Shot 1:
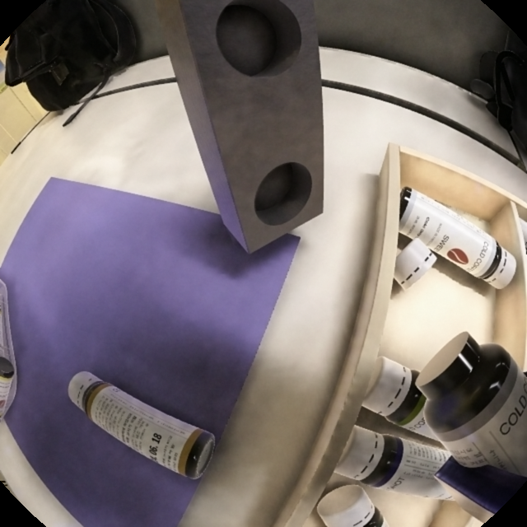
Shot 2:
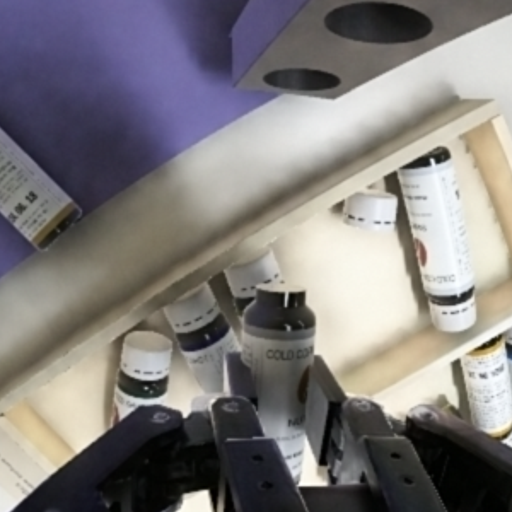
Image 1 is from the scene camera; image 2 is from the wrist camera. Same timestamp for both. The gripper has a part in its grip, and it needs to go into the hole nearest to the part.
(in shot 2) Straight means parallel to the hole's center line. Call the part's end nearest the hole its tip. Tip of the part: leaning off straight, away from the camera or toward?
Toward

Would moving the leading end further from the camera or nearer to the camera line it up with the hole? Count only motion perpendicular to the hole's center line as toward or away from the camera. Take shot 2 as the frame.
Further

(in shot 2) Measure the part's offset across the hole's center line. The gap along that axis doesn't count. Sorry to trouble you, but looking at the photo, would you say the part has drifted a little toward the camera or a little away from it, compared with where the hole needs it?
toward
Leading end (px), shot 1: (441, 358)
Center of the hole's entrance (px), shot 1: (285, 195)
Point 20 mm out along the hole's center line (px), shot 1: (324, 225)
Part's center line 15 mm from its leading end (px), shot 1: (478, 401)
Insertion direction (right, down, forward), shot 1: [-0.53, -0.61, 0.59]
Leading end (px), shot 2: (280, 287)
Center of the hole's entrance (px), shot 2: (301, 80)
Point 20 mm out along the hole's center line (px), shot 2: (302, 139)
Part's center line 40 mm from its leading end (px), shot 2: (274, 404)
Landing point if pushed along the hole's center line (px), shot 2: (284, 77)
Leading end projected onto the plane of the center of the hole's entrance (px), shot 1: (270, 200)
